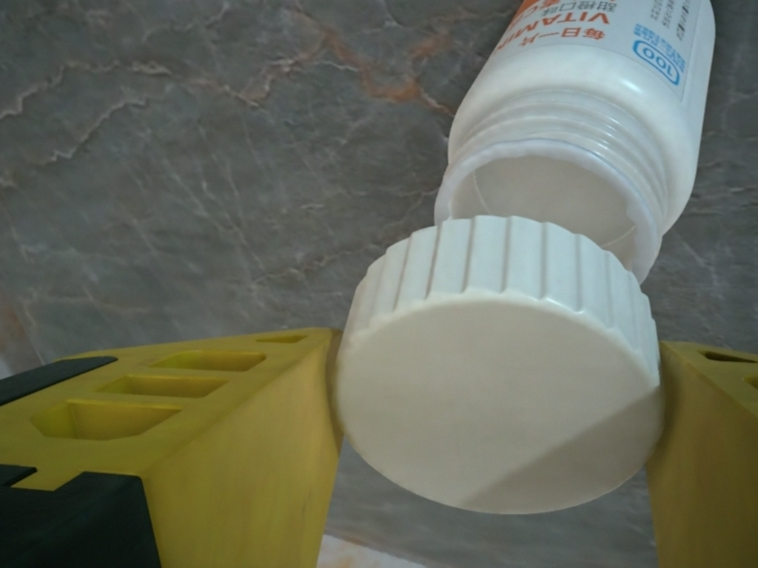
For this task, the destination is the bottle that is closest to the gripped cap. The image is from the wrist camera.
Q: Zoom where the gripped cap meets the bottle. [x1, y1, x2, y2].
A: [240, 0, 690, 450]
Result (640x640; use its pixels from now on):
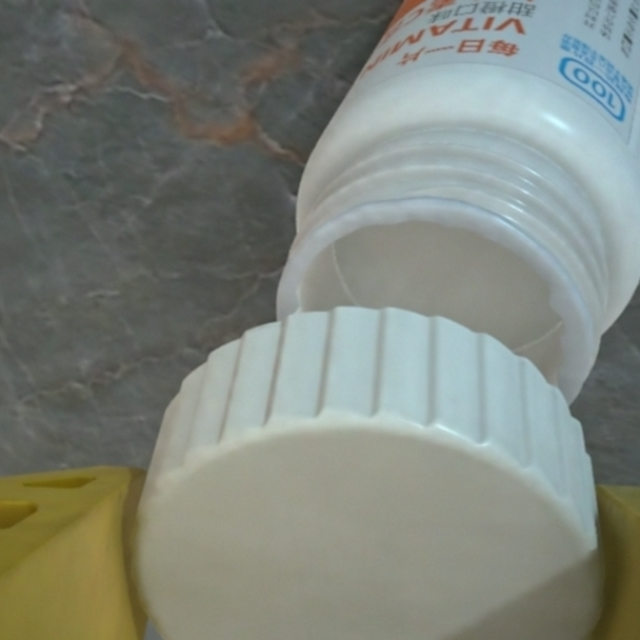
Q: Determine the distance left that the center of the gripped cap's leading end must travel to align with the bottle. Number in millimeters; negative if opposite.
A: -1
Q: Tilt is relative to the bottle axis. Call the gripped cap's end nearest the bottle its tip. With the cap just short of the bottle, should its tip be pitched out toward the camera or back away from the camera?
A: Out toward the camera
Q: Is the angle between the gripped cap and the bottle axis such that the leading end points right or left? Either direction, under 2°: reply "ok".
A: Left
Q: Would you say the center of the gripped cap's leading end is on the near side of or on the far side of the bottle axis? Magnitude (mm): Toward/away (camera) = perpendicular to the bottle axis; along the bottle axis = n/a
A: 0 mm
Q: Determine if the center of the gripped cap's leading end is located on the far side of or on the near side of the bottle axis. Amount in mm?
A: 0 mm
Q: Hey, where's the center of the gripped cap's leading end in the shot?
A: (365, 482)
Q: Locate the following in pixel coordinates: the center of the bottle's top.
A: (423, 341)
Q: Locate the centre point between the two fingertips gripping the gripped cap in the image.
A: (360, 528)
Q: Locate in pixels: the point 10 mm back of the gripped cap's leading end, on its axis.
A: (360, 557)
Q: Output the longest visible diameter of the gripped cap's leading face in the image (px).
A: 432
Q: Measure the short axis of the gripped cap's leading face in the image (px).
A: 314
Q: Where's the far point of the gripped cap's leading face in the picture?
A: (322, 615)
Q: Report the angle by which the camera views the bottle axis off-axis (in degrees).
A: 39
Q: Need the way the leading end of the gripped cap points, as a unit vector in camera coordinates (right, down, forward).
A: [0.17, -0.63, 0.76]
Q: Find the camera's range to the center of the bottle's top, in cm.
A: 12.4 cm
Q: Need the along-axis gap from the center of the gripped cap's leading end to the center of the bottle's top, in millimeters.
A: 24
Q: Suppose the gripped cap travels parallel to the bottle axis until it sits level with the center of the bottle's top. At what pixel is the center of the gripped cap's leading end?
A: (417, 338)
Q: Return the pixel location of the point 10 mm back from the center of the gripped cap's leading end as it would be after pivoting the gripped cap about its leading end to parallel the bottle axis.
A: (339, 557)
